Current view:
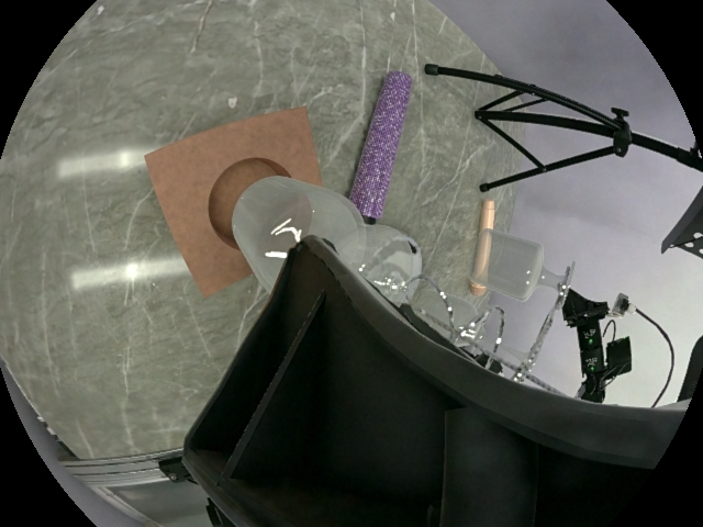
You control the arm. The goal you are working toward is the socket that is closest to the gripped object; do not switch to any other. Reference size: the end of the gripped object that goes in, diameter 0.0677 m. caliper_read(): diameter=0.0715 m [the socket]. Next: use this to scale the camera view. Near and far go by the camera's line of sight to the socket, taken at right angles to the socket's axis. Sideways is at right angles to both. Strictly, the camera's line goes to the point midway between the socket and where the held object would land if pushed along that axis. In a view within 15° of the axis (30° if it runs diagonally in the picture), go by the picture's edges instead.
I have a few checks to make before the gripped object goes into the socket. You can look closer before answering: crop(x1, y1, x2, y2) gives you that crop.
crop(160, 130, 370, 340)
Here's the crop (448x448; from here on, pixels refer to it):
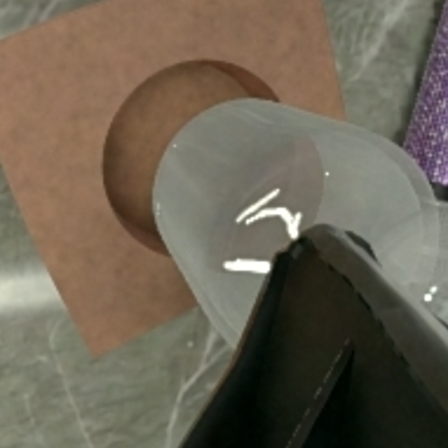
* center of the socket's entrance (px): (203, 161)
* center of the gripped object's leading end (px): (245, 192)
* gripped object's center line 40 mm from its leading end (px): (288, 225)
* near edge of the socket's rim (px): (115, 114)
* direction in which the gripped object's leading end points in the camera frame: [-0.57, -0.39, 0.72]
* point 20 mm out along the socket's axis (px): (219, 170)
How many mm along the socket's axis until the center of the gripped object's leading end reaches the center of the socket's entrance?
Hard to tell from this far: probably 0 to 21 mm. A closer look would help.
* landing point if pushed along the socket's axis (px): (241, 190)
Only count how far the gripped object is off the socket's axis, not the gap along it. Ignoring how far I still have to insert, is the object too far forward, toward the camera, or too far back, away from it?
It's too far back.
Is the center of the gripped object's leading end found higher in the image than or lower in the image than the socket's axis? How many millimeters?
lower, 2 mm
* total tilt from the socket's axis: 3.5°
